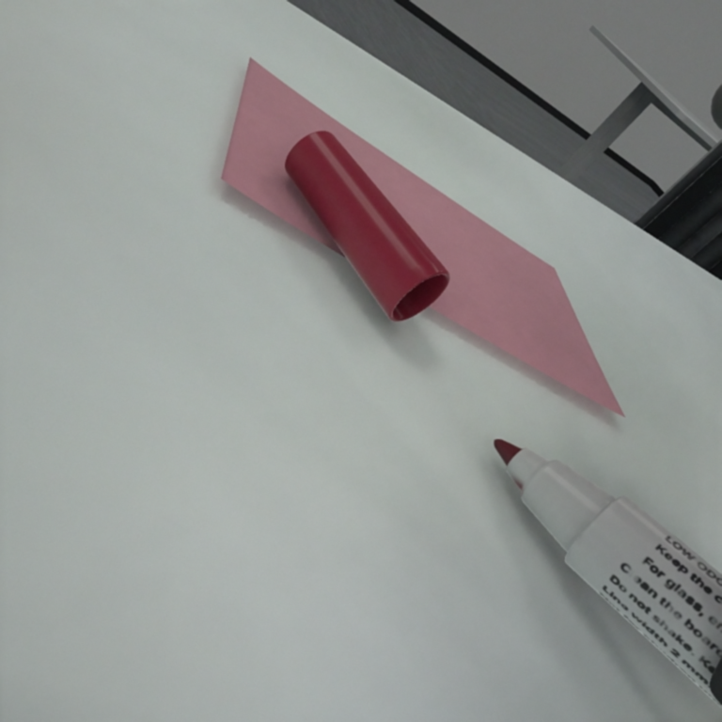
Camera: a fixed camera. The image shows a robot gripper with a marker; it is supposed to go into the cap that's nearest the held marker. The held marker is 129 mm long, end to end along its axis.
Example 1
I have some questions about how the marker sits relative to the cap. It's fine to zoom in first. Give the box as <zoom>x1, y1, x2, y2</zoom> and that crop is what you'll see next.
<zoom>260, 230, 650, 620</zoom>
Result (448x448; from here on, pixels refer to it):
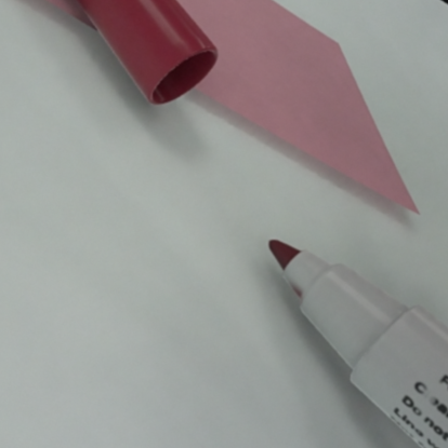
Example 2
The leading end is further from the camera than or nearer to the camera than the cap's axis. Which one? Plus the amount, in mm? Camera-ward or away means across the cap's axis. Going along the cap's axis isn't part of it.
2.3 mm further
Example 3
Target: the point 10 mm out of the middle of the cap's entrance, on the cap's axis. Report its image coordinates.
(216, 119)
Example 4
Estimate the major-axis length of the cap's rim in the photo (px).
76
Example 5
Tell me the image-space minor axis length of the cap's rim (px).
26
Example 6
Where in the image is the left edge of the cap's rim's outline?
(153, 100)
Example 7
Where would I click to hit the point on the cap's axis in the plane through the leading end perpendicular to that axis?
(293, 219)
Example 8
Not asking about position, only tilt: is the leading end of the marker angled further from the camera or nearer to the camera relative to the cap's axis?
further
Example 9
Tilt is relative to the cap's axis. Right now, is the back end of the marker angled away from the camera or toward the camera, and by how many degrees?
Toward the camera, 10 degrees
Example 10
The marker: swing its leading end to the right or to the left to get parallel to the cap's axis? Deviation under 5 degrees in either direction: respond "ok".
right
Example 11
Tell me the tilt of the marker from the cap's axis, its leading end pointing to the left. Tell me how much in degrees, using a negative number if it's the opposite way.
12
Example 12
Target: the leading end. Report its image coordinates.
(268, 240)
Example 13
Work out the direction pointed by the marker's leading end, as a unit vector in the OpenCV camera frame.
[-0.64, -0.59, 0.49]
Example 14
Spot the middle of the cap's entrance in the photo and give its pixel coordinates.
(184, 77)
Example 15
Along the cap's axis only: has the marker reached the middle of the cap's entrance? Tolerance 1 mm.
no
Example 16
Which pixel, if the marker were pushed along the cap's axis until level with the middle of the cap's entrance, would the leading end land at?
(162, 99)
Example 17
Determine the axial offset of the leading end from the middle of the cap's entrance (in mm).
32.2
